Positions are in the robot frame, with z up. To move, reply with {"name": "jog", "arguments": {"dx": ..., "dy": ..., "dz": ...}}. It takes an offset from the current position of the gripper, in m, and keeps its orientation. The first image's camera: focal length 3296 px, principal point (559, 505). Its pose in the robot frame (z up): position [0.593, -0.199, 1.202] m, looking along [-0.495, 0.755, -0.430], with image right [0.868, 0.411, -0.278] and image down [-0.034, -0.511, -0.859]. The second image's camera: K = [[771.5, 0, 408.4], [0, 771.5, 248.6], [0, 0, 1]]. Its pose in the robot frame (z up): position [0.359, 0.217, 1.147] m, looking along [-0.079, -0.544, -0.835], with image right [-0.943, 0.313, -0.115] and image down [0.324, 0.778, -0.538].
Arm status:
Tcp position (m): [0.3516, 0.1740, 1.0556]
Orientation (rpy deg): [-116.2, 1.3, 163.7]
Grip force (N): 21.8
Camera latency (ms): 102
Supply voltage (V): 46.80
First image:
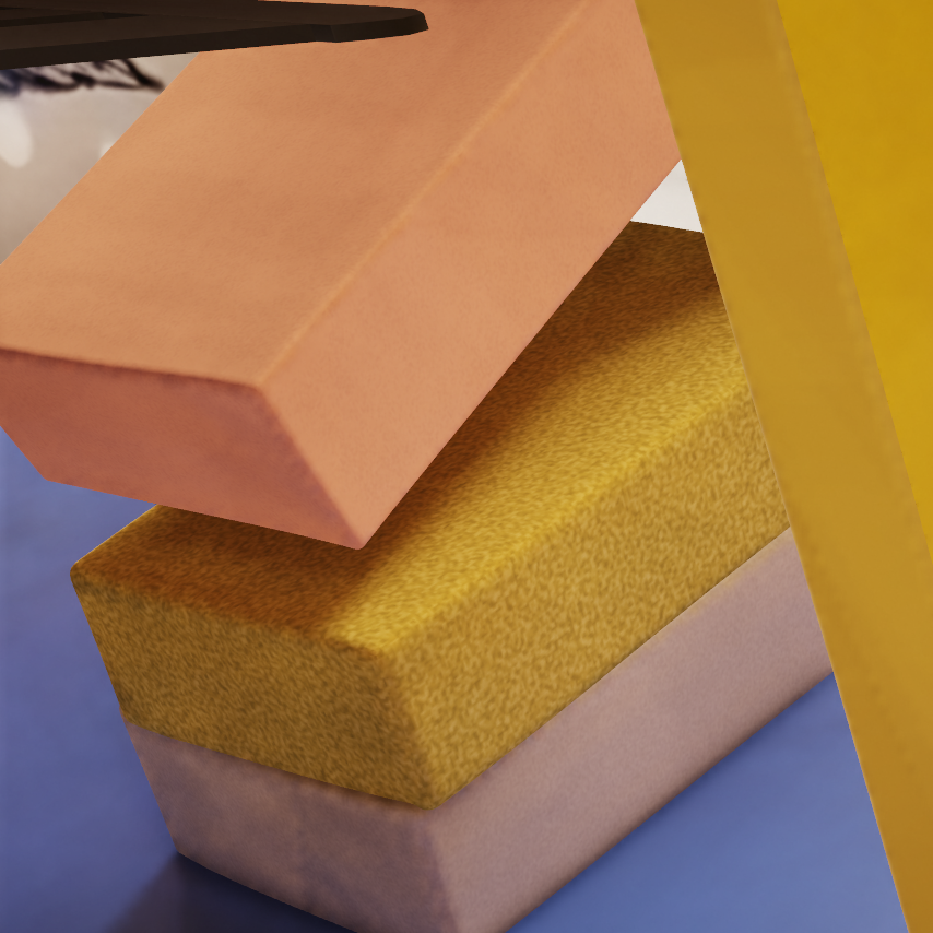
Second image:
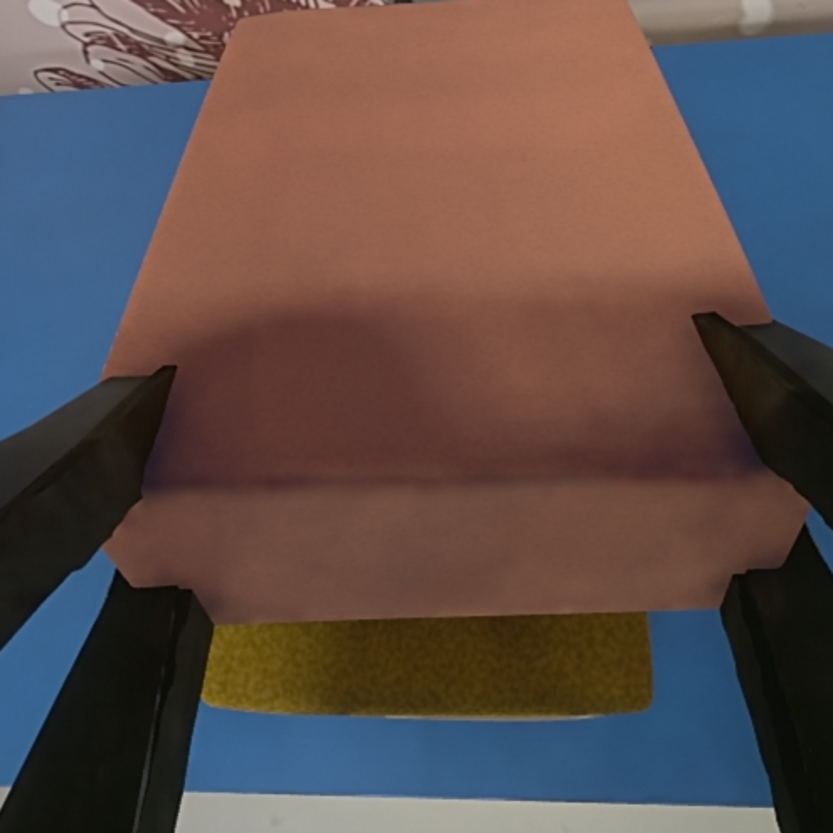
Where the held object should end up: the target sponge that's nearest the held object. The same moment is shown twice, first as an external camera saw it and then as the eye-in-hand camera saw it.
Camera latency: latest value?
102 ms
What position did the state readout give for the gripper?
[0.3516, 0.1740, 1.0556]
